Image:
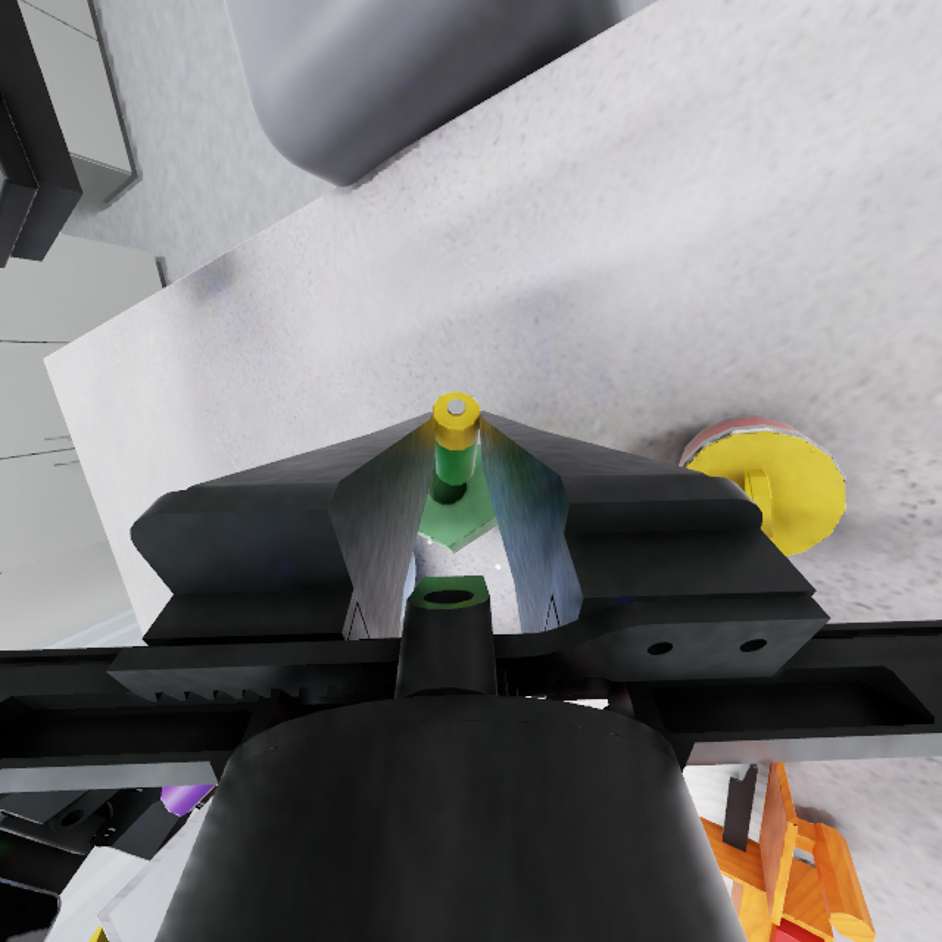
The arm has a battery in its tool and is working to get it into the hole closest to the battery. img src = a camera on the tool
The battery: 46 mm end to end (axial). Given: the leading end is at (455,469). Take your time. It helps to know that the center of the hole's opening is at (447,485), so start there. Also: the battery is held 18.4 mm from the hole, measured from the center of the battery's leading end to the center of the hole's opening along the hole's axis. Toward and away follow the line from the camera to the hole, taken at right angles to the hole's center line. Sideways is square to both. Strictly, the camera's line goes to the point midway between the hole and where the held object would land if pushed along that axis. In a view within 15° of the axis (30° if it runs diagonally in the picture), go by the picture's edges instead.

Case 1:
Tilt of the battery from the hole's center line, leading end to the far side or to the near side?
Near side
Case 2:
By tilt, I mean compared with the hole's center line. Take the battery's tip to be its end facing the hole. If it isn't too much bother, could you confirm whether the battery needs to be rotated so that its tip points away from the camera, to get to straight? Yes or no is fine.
Yes
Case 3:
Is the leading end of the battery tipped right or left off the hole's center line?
Left
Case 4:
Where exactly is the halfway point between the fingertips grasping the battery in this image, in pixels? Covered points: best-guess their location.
(457,419)
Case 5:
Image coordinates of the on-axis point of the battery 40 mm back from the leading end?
(456,416)
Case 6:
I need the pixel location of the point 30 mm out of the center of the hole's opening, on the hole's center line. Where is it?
(437,464)
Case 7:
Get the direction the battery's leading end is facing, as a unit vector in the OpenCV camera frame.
[-0.05, 0.45, 0.89]
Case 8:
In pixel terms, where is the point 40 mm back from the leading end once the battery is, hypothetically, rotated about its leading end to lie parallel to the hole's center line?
(442,431)
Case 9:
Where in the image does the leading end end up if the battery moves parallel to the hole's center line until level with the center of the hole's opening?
(459,481)
